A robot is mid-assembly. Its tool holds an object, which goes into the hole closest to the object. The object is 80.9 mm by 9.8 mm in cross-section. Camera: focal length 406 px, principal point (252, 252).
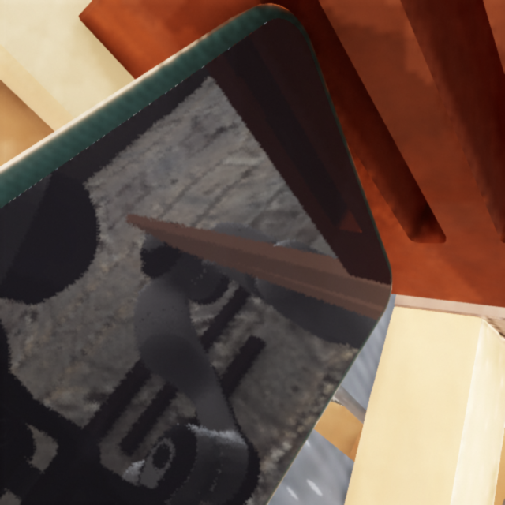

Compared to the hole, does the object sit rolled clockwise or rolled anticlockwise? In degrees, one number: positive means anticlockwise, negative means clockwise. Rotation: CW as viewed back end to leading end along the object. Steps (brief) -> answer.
Across its leading end, its midline runs from (288, 21) to (381, 272)
Matched to the hole, that would run from (280, 25) to (388, 273)
So it's rolled about 3° clockwise
=> -3

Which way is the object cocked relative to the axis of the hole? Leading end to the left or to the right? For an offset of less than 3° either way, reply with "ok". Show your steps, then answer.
Leading end at (343, 169)
50 mm back along its center line: (211, 322)
If it were straight, that would be at (251, 357)
The difference has a component of 48.4 px to the left
At about 5.2 px/mm, that's 48.4 / 5.2 = 9.3 mm
Its back end leans asin(9.3 / 50) = 11° that way, so its leading end points to the right
=> right

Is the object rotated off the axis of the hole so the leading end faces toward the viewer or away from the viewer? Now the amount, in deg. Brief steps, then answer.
If it were straight, the object would be seen about 53° from end-on
It's seen about 46° from end-on
Its back end leans 53 - 46 = 7° toward the viewer, so its leading end points away from the viewer
=> 7° away

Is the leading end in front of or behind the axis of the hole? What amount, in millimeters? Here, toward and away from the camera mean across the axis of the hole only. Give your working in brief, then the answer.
Leading end at (343, 169), hole at (370, 141)
Gap along the axis ≈ 7.2 mm
Pushed straight in, it lands at (354, 148)
Its miss has a component of 13.1 px away from the viewer
Scale that way ≈ 2.86 px/mm
Offset = 13.1 / 2.86 = 4.6 mm
=> 4.6 mm behind

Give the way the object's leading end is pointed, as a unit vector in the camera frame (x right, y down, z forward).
[0.59, -0.66, 0.46]

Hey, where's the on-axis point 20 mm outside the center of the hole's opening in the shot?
(339, 206)

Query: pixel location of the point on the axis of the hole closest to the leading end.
(359, 163)
